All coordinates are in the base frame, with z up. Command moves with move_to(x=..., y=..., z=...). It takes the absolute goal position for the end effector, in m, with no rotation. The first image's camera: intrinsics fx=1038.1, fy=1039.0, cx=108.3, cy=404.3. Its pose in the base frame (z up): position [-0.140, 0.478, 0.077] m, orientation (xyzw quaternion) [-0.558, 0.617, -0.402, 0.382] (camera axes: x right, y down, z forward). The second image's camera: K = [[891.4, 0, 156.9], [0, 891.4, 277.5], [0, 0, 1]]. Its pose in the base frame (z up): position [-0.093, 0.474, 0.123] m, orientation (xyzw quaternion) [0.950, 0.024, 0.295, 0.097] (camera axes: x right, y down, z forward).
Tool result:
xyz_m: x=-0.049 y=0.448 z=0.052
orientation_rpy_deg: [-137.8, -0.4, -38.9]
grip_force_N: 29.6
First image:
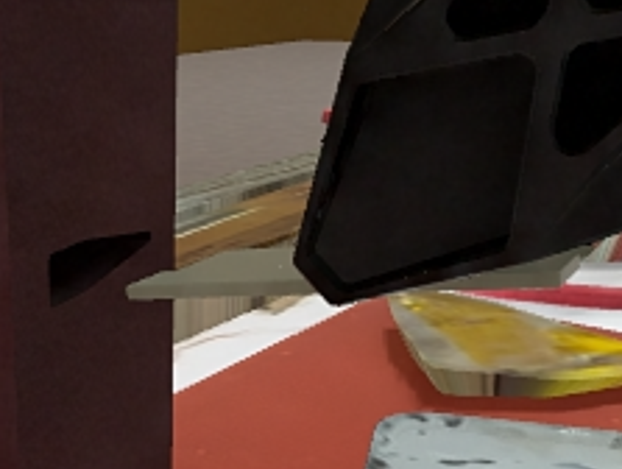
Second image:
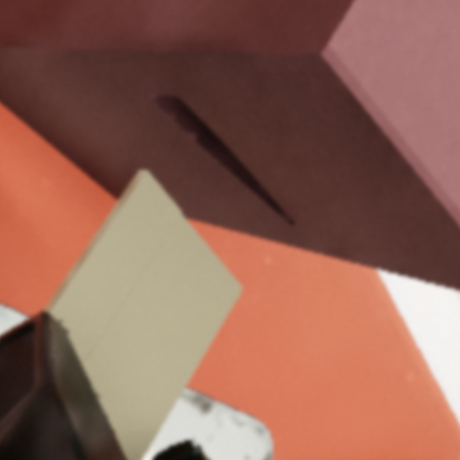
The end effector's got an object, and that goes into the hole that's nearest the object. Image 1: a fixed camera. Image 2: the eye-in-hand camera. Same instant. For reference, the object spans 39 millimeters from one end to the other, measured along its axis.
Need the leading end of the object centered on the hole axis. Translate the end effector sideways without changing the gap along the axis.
move_to(x=-0.050, y=0.449, z=0.053)
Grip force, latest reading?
29.6 N
